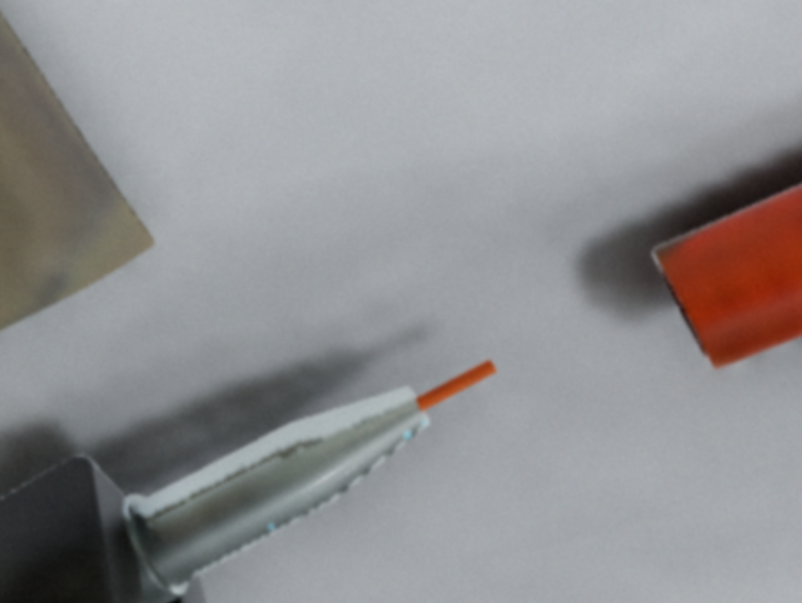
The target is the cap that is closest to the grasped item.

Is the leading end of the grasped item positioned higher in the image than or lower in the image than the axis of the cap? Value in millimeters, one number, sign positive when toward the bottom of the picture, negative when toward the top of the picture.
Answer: -1.9
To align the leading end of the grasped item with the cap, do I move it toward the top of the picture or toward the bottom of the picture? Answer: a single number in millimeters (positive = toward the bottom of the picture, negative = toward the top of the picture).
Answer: 1.9
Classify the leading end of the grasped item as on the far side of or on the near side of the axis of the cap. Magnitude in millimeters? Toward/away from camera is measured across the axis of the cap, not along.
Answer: Unclear from this view: probably between 9.0 mm to the near side and 14.0 mm to the far side. I'd look again from closer, or from another side.
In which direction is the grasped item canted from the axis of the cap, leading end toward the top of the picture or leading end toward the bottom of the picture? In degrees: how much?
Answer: Up, 5.3°
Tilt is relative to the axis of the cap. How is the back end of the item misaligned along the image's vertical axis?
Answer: Tilted down
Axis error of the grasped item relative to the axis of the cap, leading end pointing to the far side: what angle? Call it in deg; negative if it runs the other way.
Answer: 4.3
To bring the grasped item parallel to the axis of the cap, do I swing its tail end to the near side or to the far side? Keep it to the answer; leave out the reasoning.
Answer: Far side
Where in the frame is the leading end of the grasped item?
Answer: [493, 364]
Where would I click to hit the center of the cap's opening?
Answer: [681, 309]
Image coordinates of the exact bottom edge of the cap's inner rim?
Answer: [706, 357]
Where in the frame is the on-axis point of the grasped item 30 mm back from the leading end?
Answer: [225, 507]
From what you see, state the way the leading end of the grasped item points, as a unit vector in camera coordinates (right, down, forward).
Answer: [0.83, -0.51, -0.22]
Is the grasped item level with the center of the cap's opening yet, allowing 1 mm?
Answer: No
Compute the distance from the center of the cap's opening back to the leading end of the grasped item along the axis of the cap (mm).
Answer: 17.3 mm
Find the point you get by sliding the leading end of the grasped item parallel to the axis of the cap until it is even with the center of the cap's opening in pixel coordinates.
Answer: [673, 289]
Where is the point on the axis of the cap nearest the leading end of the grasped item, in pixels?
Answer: [506, 381]
